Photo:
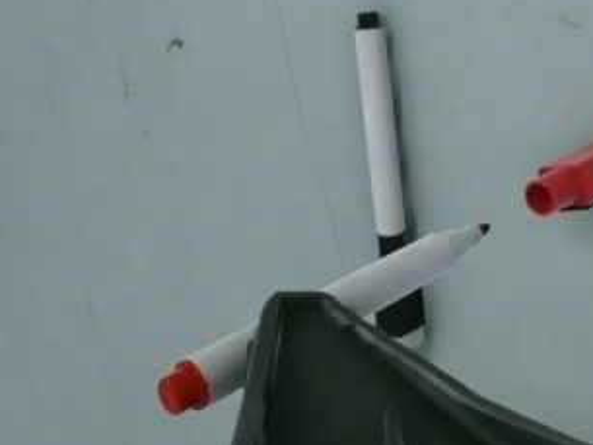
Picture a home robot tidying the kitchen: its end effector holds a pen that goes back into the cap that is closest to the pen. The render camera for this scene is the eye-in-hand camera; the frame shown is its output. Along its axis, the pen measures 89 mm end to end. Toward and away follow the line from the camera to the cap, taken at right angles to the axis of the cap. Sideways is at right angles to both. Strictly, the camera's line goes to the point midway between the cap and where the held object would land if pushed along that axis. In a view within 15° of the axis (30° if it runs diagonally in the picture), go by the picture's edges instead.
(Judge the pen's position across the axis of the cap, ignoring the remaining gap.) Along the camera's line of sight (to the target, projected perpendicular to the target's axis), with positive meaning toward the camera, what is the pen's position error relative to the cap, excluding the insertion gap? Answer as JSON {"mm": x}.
{"mm": -9.8}
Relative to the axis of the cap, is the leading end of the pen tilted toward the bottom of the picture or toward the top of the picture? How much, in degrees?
0.3 degrees up
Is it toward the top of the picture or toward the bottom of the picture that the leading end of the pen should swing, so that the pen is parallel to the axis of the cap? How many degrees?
0.3 degrees down
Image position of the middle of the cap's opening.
[539, 198]
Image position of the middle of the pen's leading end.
[488, 226]
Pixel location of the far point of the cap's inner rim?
[529, 204]
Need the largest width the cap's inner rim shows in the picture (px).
31
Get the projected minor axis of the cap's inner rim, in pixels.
23
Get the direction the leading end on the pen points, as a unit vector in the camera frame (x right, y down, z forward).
[0.63, -0.22, 0.75]
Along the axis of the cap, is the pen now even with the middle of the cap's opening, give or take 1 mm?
no
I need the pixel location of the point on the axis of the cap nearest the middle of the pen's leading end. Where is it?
[514, 211]
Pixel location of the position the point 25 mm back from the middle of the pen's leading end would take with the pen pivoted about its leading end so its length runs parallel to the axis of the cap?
[417, 263]
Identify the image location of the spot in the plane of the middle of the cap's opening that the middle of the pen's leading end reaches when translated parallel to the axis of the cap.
[513, 213]
